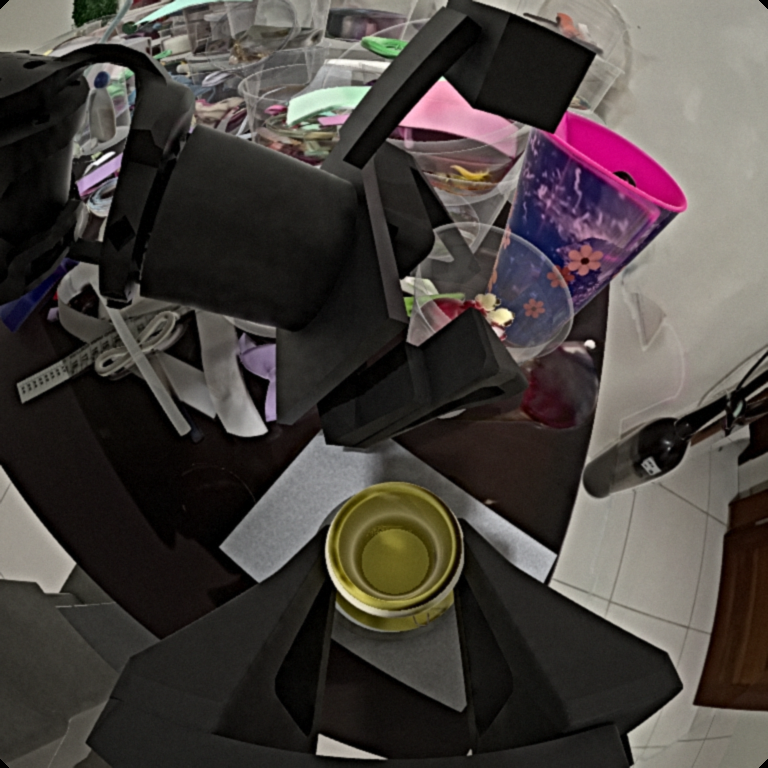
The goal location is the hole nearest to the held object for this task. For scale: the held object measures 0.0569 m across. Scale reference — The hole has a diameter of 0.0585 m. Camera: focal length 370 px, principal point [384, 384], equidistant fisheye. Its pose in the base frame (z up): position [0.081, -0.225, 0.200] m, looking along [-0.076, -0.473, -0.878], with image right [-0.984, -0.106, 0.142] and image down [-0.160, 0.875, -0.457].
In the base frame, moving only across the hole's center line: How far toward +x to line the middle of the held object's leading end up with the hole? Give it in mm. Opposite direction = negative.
0
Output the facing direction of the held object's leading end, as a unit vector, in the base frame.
[-0.19, 0.05, -0.98]
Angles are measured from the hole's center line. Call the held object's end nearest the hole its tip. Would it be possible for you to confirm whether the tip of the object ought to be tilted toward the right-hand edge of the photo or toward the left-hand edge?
It ought to be tilted toward the left-hand edge.
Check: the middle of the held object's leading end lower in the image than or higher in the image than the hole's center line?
Higher
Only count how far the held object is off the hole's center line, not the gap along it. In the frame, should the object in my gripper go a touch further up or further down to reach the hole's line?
down
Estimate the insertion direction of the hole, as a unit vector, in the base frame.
[0.00, 0.00, -1.00]
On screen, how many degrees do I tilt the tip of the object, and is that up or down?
4°, up
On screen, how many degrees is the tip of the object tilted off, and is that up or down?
4°, down
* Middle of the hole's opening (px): [391, 564]
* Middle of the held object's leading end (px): [395, 562]
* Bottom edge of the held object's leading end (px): [395, 630]
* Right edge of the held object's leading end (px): [466, 558]
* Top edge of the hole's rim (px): [391, 496]
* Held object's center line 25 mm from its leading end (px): [394, 557]
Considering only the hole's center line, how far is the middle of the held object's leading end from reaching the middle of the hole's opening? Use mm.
Can't tell exactly from nearly end-on: roughly 3 to 19 mm. A look from the side would help.
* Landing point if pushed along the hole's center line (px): [392, 562]
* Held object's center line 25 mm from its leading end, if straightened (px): [408, 562]
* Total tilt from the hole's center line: 11°
